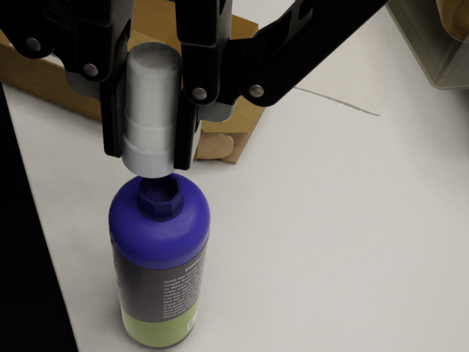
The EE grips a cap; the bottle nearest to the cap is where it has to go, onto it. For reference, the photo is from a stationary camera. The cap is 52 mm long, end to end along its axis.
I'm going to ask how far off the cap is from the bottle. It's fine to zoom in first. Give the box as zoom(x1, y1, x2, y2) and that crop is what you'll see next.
zoom(10, 0, 280, 270)
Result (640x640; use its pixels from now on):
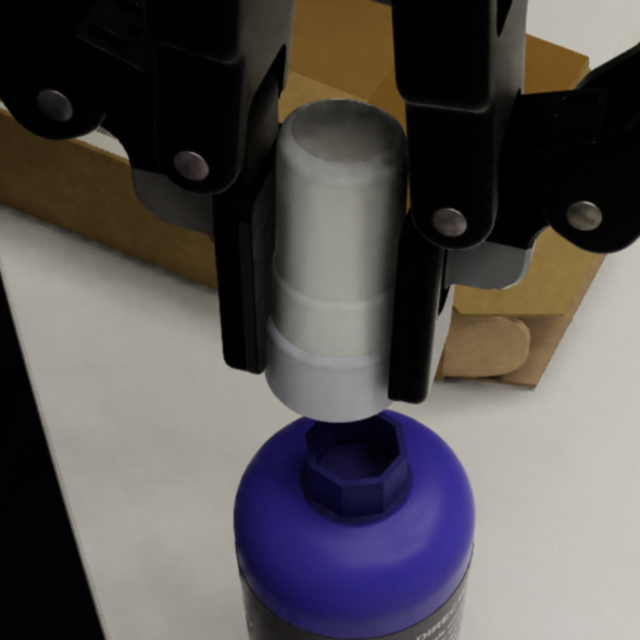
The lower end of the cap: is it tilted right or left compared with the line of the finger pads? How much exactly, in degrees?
0°
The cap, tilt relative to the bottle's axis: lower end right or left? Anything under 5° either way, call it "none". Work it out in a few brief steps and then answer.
Lower end at (337, 370)
50 mm back along its center line: (343, 138)
If it were straight, that would be at (333, 154)
The difference has a component of 10.2 px right
At about 6.98 px/mm, that's 10.2 / 6.98 = 1.5 mm
Its rear end leans asin(1.5 / 50) = 2° that way, so its lower end points left
Answer: none
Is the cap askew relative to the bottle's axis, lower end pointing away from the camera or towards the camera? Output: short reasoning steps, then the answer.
If it were straight, the cap would be seen about 39° from end-on
It's seen about 43° from end-on
Its rear end leans 43 - 39 = 4° away from the camera, so its lower end points towards the camera
Answer: Towards
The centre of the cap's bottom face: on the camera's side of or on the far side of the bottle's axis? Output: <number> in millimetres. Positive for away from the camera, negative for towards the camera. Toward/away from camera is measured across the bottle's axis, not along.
+1.5
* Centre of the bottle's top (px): (356, 444)
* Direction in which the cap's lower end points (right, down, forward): [-0.14, 0.65, 0.75]
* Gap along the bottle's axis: 20.6 mm
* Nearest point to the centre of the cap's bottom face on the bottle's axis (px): (356, 376)
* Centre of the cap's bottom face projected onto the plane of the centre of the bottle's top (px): (338, 437)
